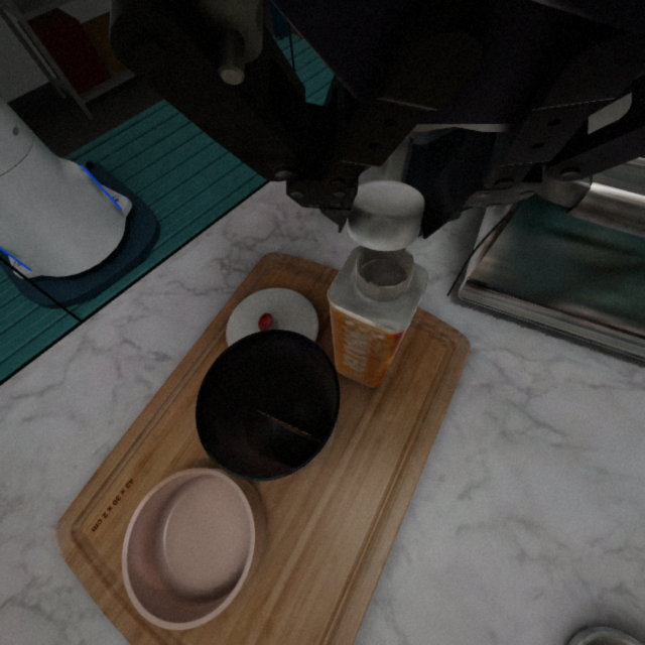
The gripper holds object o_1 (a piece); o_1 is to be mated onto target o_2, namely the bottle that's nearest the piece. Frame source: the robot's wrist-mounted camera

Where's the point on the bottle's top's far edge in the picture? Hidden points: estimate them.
(389, 240)
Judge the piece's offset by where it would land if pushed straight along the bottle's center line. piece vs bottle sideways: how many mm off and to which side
5.4 mm, left
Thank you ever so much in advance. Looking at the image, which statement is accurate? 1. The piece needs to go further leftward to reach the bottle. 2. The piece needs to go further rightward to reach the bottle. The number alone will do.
2
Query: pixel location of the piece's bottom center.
(382, 230)
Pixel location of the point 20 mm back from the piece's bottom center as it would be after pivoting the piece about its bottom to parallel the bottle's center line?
(386, 204)
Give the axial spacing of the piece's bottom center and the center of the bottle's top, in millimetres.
18.2 mm
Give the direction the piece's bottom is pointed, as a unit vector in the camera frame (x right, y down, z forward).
[0.00, 0.64, 0.77]
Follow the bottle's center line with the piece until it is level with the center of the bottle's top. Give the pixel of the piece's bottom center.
(379, 249)
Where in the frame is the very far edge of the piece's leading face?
(386, 211)
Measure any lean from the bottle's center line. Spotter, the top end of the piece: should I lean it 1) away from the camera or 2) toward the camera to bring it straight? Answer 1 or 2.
2
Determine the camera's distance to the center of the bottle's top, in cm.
20.7 cm
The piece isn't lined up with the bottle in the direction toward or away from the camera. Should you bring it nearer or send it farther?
Nearer
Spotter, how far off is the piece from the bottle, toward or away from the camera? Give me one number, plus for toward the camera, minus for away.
-10.3 mm
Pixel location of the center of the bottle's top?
(385, 263)
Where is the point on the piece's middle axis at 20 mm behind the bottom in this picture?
(387, 198)
